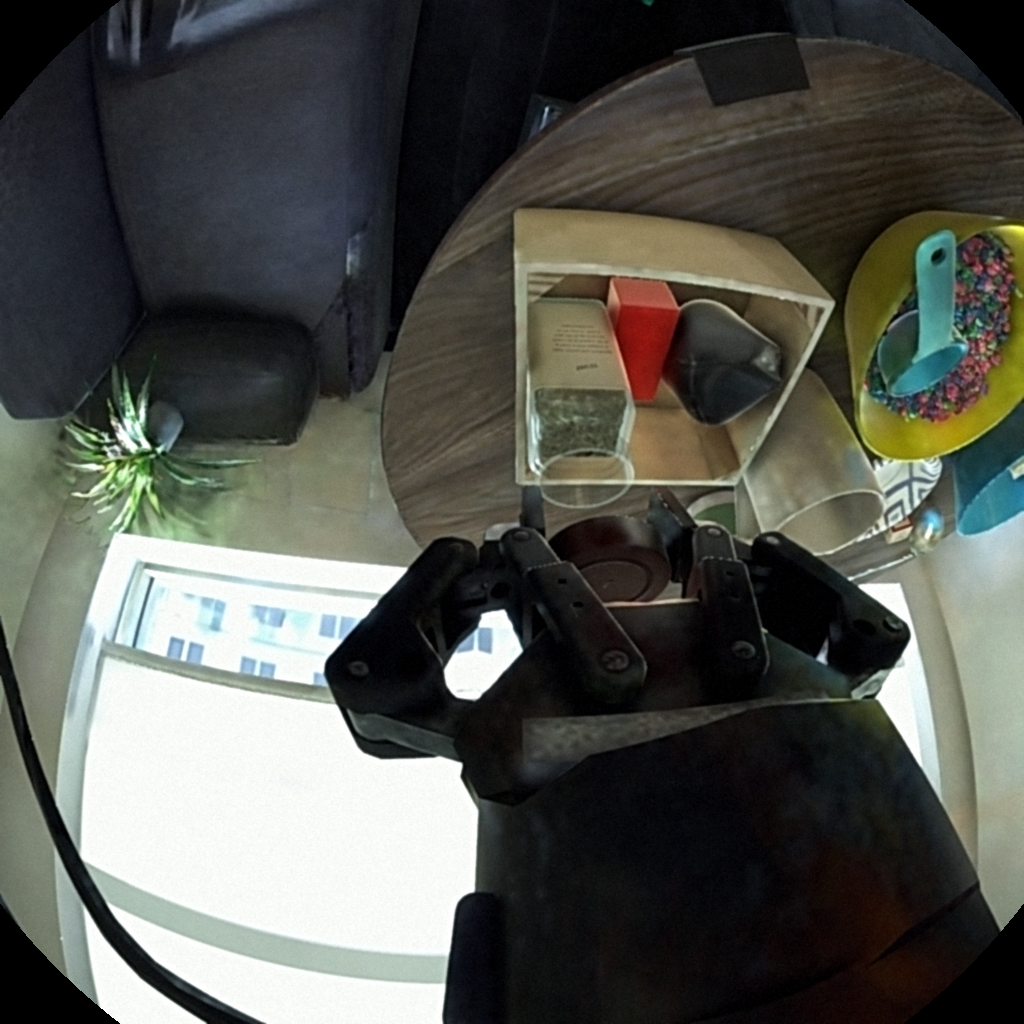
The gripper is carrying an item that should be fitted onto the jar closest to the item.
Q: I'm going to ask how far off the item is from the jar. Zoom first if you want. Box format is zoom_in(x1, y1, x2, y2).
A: zoom_in(460, 380, 730, 650)
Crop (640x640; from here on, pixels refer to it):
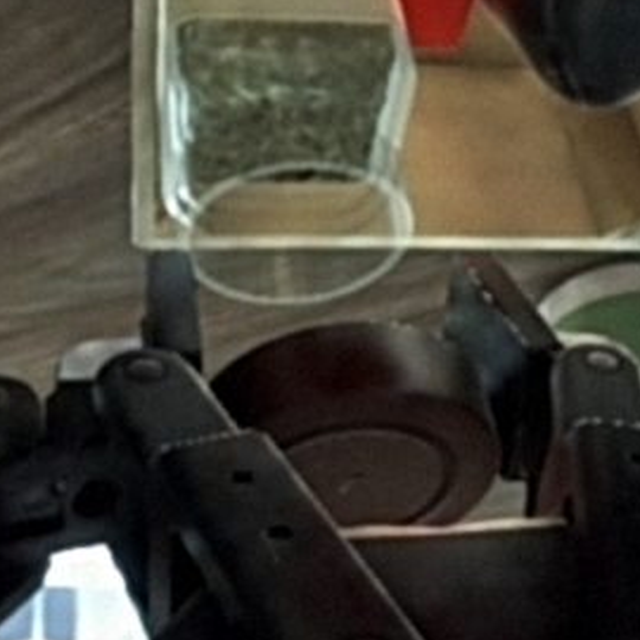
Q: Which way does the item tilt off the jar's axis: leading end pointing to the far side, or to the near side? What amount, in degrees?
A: far side, 10°
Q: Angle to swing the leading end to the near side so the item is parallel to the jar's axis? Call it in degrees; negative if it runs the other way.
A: +10
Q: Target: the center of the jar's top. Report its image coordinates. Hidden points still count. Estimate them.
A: [296, 238]
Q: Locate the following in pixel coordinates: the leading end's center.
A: [339, 419]
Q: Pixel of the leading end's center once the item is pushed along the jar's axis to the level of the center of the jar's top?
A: [319, 251]
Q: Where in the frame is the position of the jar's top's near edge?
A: [284, 161]
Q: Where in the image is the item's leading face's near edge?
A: [329, 321]
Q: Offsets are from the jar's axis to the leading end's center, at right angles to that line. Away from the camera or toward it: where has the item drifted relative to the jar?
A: Away from it
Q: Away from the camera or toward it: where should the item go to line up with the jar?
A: Toward it
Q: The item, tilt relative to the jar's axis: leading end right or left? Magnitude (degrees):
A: left, 2°
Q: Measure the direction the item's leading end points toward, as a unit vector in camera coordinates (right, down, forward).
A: [0.01, -0.73, 0.68]
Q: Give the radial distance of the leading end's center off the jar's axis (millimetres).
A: 5.6 mm
